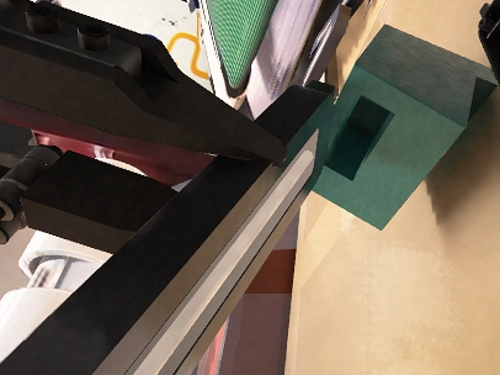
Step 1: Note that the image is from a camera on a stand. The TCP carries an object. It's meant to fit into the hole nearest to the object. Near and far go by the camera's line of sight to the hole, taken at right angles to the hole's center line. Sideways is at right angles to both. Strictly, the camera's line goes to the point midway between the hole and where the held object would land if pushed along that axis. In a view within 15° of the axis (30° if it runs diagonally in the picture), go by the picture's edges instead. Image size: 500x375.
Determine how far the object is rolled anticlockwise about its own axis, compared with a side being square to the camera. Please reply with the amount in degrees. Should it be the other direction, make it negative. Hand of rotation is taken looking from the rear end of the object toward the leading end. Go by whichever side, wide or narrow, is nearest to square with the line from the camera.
28
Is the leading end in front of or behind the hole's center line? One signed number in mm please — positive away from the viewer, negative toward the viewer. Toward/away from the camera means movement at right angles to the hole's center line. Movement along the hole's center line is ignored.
-2.4
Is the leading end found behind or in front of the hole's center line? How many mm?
2.4 mm in front
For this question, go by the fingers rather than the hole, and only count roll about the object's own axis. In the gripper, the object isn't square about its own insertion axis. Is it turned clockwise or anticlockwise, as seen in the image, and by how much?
anticlockwise, 11°
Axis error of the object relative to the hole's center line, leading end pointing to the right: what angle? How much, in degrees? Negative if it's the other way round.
1
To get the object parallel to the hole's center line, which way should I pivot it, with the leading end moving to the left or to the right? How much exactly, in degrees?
1° left
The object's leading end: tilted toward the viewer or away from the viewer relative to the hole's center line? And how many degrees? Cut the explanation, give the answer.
0°
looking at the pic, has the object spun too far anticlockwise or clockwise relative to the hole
anticlockwise
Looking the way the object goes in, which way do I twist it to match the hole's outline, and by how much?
Clockwise, 17°
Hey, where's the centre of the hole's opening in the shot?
(355, 140)
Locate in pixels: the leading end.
(319, 115)
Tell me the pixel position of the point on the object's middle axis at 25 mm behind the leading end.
(289, 153)
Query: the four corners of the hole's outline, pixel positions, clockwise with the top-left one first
(358, 92), (395, 114), (352, 181), (320, 163)
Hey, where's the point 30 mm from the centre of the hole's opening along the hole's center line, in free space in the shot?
(326, 191)
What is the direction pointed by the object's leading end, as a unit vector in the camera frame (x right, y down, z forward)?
[0.37, -0.58, 0.73]
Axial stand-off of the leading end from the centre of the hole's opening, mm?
2.6 mm
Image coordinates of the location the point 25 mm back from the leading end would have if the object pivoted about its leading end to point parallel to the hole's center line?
(290, 154)
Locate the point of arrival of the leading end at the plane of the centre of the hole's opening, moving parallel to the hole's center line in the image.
(322, 112)
